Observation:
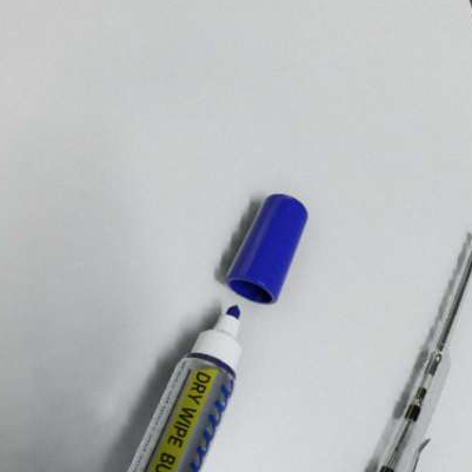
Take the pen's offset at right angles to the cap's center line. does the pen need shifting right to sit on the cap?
yes
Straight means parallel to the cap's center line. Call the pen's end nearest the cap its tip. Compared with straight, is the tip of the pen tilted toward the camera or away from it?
The tip is tilted 12° away from the camera.
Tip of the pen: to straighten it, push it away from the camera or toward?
Toward
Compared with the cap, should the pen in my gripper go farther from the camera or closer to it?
It should go farther from the camera.
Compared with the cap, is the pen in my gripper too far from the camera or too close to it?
It's too close to the camera.
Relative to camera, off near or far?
Near
